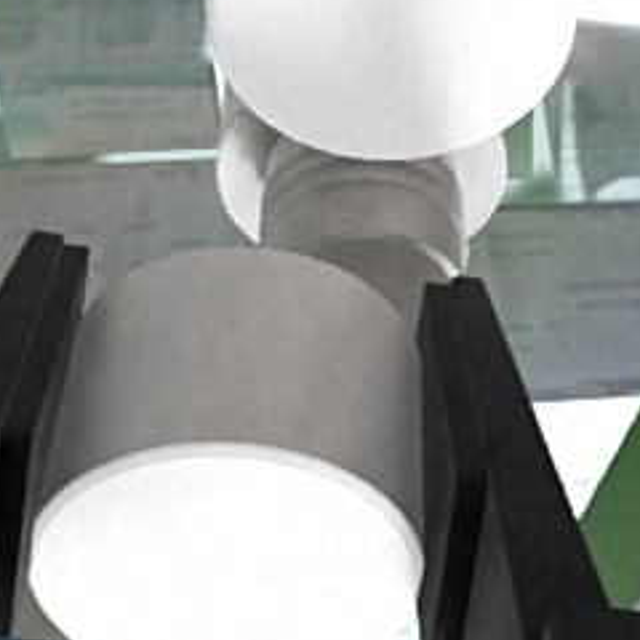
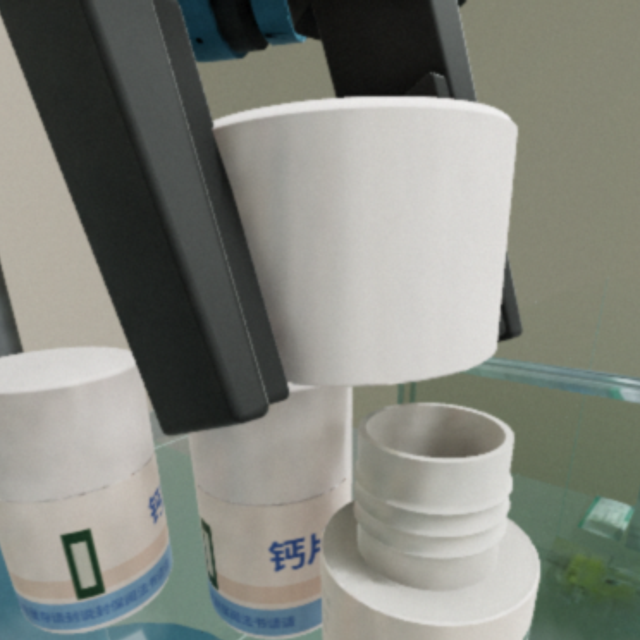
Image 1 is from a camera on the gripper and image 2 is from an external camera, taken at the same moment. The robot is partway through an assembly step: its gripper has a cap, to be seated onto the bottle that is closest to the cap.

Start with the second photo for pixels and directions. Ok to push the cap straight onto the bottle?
No. Move the cap 13.4 mm right and 7.6 mm to the far side. Then push it straight on.
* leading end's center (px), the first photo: (246, 371)
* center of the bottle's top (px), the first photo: (363, 304)
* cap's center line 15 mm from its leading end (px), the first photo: (235, 483)
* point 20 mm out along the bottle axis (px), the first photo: (365, 437)
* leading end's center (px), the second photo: (352, 344)
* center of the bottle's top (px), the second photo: (433, 428)
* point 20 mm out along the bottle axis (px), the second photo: (442, 310)
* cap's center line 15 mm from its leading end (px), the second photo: (350, 236)
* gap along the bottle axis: 16.0 mm
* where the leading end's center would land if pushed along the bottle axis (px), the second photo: (352, 442)
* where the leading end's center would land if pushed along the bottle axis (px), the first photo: (253, 266)
